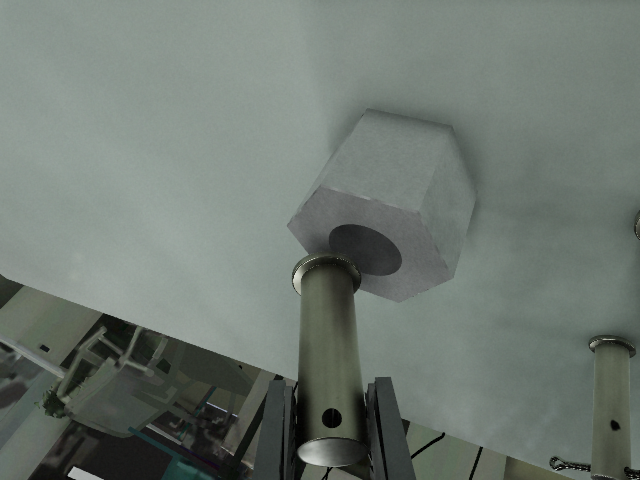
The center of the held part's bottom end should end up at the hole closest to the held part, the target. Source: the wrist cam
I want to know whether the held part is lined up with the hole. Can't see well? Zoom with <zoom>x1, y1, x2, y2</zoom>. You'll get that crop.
<zoom>140, 100, 520, 480</zoom>
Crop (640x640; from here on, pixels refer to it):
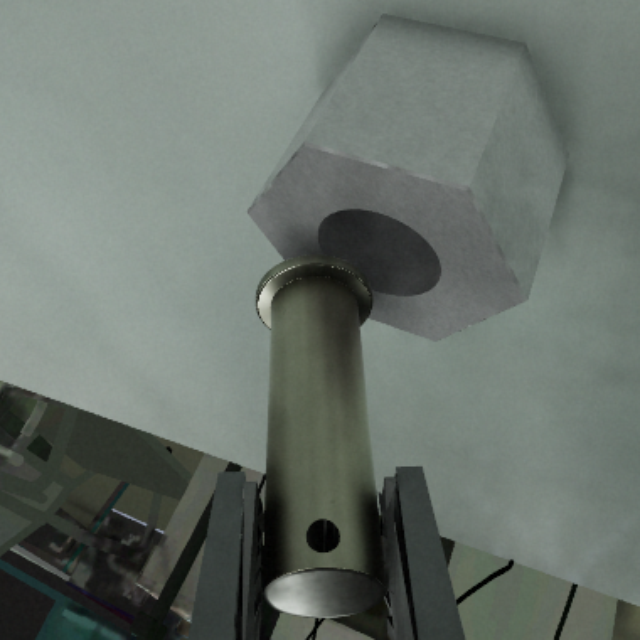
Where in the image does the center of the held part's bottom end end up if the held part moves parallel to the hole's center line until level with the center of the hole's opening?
(326,271)
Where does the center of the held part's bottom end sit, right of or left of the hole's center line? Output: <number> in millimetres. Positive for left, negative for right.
8.7
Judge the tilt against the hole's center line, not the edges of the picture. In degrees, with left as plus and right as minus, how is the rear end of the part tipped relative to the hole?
-21°
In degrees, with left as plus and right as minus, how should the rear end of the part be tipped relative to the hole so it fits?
+21°
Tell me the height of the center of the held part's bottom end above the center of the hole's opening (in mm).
7.2 mm
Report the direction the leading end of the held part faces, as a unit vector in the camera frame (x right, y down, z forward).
[-0.01, -0.66, 0.76]
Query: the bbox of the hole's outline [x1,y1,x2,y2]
[317, 209, 441, 296]
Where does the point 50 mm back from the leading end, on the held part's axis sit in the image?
(321,505)
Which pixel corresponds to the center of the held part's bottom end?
(313,295)
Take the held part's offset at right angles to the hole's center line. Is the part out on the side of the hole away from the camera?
Yes
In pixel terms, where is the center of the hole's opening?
(377,255)
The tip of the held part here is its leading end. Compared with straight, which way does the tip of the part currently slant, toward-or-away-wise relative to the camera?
Away from the camera
